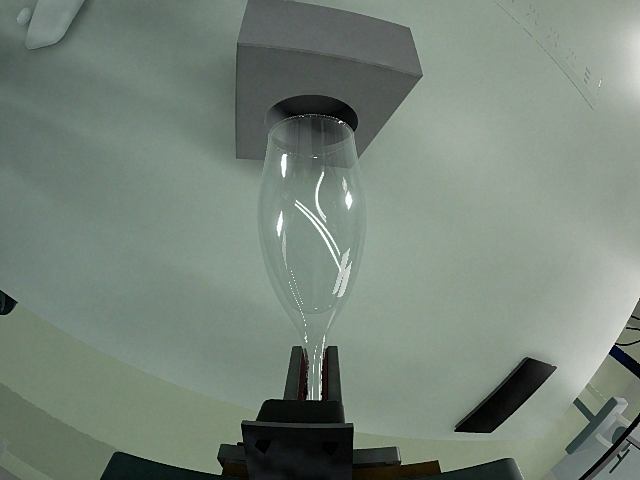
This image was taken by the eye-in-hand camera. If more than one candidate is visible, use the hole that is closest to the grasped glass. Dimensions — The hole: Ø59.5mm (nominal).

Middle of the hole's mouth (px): (311, 124)
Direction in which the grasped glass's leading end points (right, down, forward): [-0.01, -0.98, 0.18]
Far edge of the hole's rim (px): (311, 147)
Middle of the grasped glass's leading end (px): (311, 136)
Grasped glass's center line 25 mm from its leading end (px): (311, 176)
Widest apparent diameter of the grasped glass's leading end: 86 px
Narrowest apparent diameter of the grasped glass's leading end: 42 px

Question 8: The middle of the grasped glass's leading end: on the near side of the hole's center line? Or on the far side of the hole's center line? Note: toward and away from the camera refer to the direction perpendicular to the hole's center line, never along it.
Near side

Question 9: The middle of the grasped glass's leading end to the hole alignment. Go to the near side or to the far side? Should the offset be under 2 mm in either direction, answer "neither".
Far side
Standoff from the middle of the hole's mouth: 1.8 cm
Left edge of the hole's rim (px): (264, 124)
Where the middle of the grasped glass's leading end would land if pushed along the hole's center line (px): (311, 112)
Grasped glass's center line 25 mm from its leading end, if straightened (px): (310, 175)
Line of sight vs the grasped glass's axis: 60°
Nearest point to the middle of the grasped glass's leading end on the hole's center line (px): (311, 147)
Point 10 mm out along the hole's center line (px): (311, 137)

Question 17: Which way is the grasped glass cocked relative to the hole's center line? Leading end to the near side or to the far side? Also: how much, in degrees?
3° to the near side
